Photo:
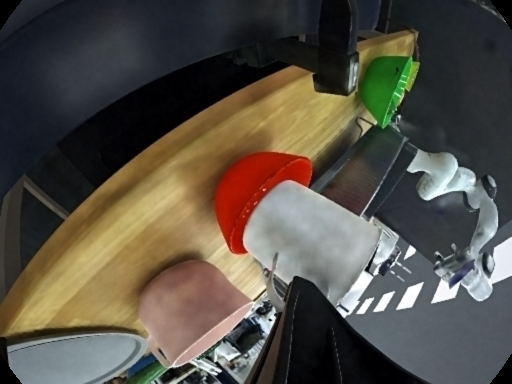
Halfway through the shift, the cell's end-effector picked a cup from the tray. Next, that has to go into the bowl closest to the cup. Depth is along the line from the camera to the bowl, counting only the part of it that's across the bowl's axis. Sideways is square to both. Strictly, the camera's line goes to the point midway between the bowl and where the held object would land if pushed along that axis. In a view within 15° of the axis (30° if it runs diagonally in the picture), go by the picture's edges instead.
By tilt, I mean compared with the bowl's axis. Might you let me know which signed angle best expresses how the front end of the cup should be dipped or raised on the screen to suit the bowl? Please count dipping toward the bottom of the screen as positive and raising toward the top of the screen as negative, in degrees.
-5°
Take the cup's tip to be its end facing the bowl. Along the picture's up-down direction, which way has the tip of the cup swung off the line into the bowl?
Downward
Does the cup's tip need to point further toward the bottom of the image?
No
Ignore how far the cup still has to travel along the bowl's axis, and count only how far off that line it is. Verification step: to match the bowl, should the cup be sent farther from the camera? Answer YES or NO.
YES
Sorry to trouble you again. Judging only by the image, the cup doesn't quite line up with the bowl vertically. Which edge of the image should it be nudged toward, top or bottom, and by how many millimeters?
Top, 6 mm
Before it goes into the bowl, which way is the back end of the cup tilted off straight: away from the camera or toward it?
The back end is tilted 3° toward the camera.
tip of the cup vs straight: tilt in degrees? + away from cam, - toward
+3°
